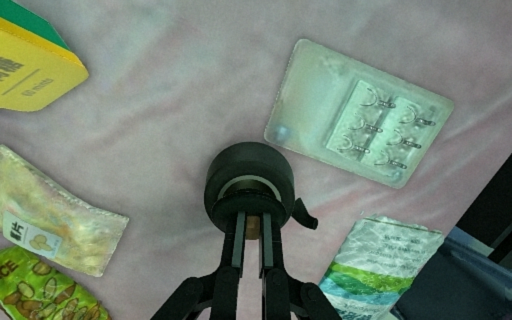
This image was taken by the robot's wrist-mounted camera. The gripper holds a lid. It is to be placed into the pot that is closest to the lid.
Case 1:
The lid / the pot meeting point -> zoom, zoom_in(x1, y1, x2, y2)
zoom_in(220, 140, 330, 250)
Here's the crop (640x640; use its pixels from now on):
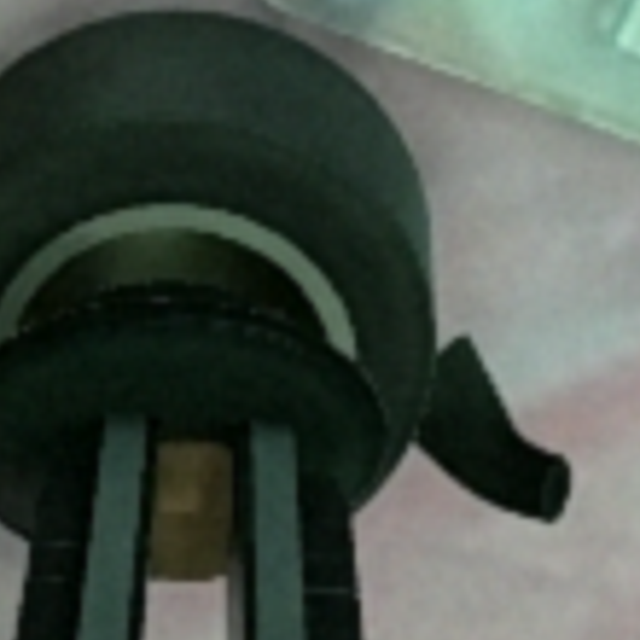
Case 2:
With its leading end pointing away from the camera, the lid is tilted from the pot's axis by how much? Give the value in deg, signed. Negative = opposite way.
-24
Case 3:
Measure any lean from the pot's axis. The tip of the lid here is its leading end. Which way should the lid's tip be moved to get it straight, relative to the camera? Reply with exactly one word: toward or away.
away
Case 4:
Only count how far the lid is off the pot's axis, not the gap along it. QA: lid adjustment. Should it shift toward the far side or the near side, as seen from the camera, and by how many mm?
Far side, 7 mm
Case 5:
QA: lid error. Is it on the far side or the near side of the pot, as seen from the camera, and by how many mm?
Near side, 7 mm
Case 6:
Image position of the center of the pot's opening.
x=170, y=378
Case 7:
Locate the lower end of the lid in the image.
x=171, y=372
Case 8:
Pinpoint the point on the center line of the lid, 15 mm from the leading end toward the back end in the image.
x=167, y=465
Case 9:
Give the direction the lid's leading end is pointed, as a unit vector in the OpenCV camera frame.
[0.00, -0.66, 0.75]
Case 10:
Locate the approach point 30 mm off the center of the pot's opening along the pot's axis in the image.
x=164, y=502
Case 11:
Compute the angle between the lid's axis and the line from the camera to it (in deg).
55
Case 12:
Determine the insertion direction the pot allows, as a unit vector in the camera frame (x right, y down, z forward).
[-0.01, -0.31, 0.95]
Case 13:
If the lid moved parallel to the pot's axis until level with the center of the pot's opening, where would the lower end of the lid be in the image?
x=172, y=340
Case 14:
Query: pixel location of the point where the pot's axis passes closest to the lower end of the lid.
x=169, y=412
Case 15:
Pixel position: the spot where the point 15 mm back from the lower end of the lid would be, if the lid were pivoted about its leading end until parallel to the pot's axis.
x=168, y=432
